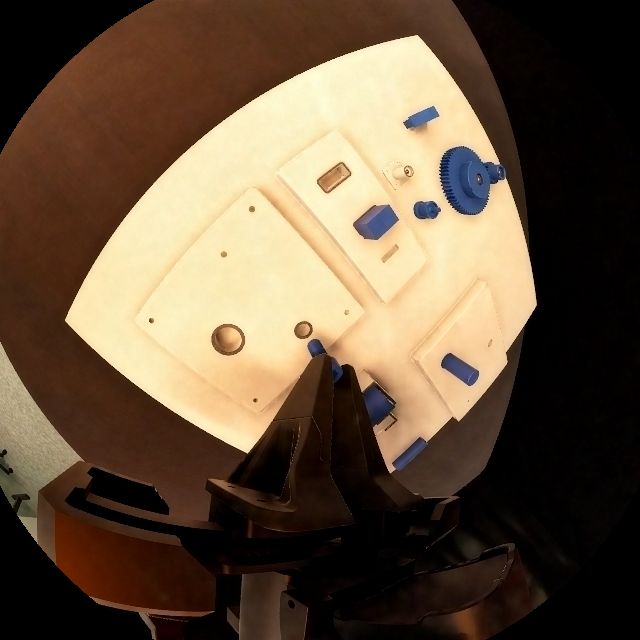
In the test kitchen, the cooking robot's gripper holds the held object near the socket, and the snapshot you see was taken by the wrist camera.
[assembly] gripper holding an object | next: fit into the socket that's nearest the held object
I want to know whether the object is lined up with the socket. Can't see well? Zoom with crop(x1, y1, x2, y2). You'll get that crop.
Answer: crop(260, 270, 360, 370)
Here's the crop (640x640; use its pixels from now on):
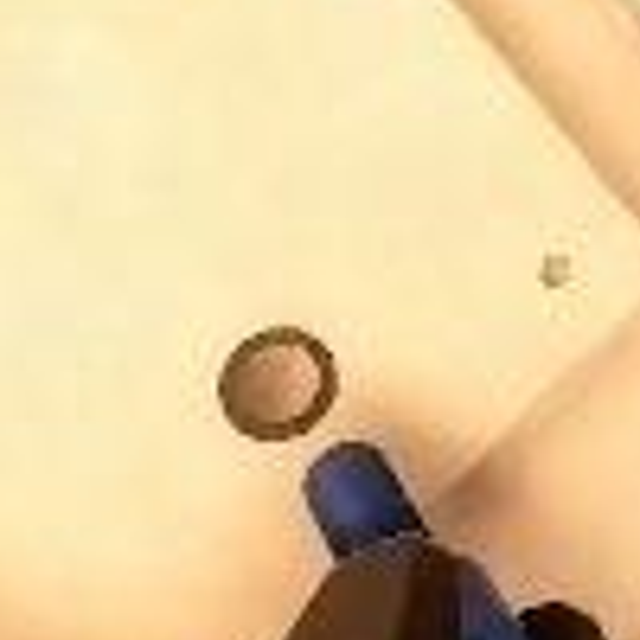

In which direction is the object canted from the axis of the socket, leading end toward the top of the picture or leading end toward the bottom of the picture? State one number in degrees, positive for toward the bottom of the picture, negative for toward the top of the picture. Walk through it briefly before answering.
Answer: Leading end at [344, 477]
10 mm back along its center line: [379, 543]
If it were straight, that would be at [377, 527]
The difference has a component of 17.0 px toward the bottom of the picture
At about 10.48 px/mm, that's 17.0 / 10.48 = 1.6 mm
Its back end leans asin(1.6 / 10) = 9° that way, so its leading end points toward the top of the picture
=> -9

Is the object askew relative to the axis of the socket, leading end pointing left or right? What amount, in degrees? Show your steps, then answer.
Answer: Leading end at [344, 477]
10 mm back along its center line: [379, 543]
If it were straight, that would be at [377, 527]
The difference has a component of 2.1 px right
At about 11.48 px/mm, that's 2.1 / 11.48 = 0.2 mm
Its back end leans asin(0.2 / 10) = 1° that way, so its leading end points left
=> Left, 1 degree

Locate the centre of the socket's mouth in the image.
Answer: [278, 385]

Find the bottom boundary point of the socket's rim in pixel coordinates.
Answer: [279, 425]

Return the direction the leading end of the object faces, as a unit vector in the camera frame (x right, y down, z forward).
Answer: [-0.32, -0.48, 0.82]

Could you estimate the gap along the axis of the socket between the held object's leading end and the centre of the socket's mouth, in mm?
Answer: 23.2 mm
